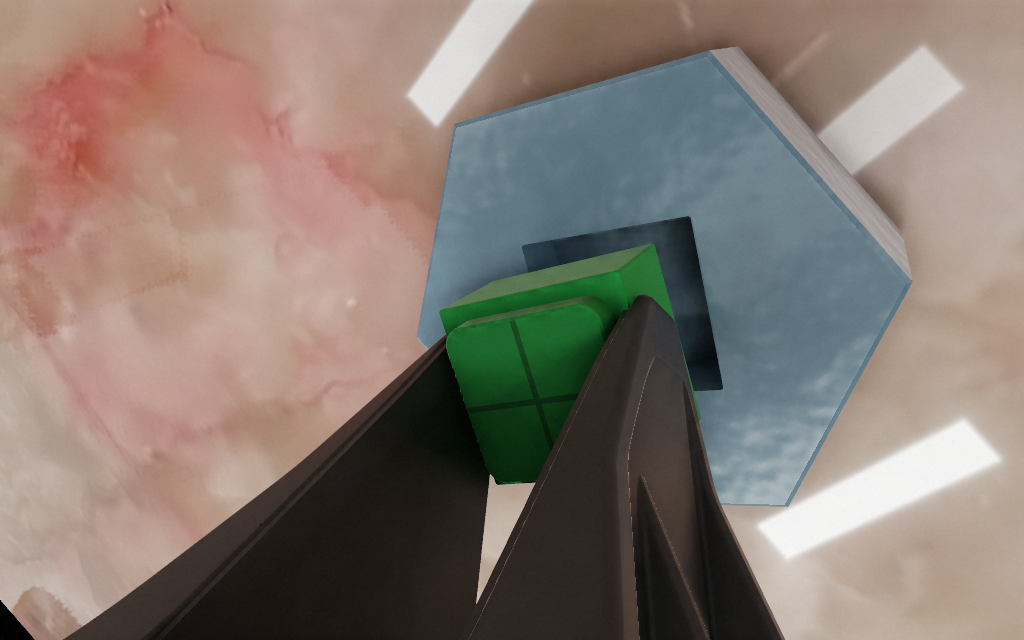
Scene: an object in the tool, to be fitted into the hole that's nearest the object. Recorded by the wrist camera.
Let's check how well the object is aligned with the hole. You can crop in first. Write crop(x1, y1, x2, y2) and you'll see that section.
crop(400, 80, 800, 480)
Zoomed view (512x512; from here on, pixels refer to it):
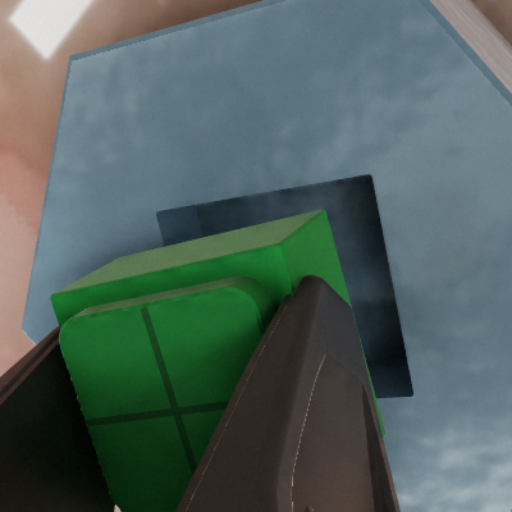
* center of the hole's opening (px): (281, 301)
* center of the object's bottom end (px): (246, 343)
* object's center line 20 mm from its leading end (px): (190, 398)
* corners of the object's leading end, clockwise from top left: (117, 257), (325, 208), (386, 435), (179, 456)
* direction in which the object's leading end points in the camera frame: [0.44, -0.30, 0.85]
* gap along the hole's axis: 9.7 mm
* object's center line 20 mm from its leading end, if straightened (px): (193, 406)
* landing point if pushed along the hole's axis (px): (267, 317)

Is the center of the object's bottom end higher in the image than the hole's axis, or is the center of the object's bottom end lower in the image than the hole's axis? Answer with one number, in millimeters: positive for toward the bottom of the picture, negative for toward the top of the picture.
3.0

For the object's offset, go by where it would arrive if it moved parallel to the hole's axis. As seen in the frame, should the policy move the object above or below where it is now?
Above

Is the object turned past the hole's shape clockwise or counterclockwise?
counterclockwise

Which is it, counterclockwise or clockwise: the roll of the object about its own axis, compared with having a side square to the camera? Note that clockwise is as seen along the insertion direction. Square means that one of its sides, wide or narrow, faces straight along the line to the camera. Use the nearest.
clockwise
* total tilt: 3 deg
